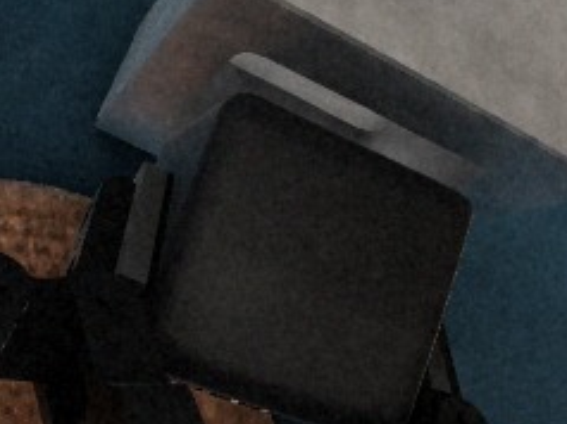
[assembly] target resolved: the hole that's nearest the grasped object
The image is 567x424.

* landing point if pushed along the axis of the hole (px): (308, 147)
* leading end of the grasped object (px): (304, 159)
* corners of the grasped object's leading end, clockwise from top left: (164, 133), (243, 81), (476, 187), (342, 209)

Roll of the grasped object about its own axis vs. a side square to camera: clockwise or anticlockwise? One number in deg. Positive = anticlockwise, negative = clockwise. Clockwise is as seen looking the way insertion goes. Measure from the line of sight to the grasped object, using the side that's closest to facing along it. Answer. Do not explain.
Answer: -20
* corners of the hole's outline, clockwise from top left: (156, 122), (246, 45), (495, 174), (344, 211)
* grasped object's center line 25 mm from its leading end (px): (269, 261)
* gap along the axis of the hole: 3.0 mm

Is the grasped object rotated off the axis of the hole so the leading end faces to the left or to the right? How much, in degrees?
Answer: 1° left
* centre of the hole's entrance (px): (306, 146)

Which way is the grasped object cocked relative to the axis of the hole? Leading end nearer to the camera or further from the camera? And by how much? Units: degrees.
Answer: 3° nearer
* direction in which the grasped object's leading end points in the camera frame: [0.32, -0.88, 0.36]

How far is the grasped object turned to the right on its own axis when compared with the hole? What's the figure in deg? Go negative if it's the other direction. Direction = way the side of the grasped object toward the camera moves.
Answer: 0

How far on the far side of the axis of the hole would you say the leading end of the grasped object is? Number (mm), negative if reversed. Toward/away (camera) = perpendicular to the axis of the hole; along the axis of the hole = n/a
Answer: 0.3
